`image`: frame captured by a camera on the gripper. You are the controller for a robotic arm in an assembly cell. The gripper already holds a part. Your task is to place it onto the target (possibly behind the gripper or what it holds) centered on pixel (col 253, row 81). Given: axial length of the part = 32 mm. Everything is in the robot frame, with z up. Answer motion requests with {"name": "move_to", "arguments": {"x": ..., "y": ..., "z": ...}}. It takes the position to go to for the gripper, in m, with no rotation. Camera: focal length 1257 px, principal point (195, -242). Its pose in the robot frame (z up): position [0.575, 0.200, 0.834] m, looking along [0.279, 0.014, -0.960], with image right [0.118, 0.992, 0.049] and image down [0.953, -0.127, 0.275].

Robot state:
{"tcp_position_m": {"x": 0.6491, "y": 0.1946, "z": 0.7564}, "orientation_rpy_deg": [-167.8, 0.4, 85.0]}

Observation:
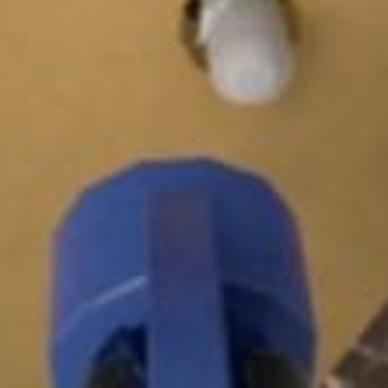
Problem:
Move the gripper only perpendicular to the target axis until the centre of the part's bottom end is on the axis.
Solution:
{"name": "move_to", "arguments": {"x": 0.6507, "y": 0.2038, "z": 0.7564}}

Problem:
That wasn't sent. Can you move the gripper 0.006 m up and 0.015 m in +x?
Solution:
{"name": "move_to", "arguments": {"x": 0.6641, "y": 0.1946, "z": 0.7624}}
